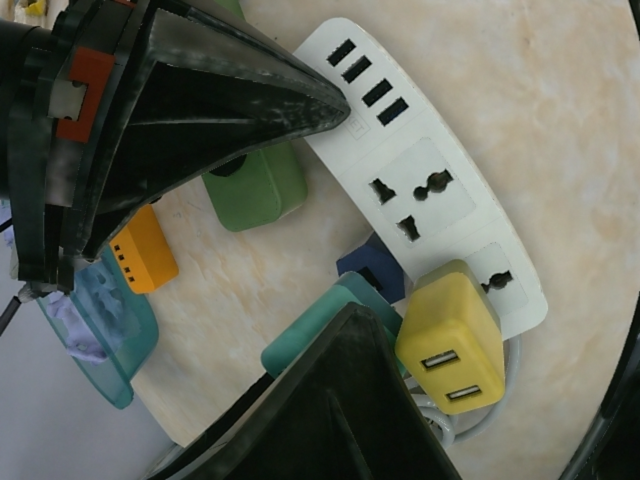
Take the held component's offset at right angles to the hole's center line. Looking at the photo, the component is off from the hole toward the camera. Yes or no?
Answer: Yes
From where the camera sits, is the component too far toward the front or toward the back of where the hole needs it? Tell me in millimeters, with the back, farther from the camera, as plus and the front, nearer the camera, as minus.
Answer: -3 mm
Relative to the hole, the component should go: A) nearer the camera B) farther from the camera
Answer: B
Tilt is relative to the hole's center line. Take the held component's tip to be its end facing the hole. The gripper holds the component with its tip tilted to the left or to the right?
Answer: The tip is tilted to the right.
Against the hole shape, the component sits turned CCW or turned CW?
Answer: CCW
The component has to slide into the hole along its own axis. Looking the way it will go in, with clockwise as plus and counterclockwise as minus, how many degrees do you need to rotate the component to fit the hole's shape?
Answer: +12°
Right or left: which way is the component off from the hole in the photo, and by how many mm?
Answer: Right, 9 mm
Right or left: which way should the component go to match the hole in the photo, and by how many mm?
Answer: Left, 9 mm
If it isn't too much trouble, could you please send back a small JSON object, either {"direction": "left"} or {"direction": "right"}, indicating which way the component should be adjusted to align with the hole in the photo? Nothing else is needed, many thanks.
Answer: {"direction": "left"}
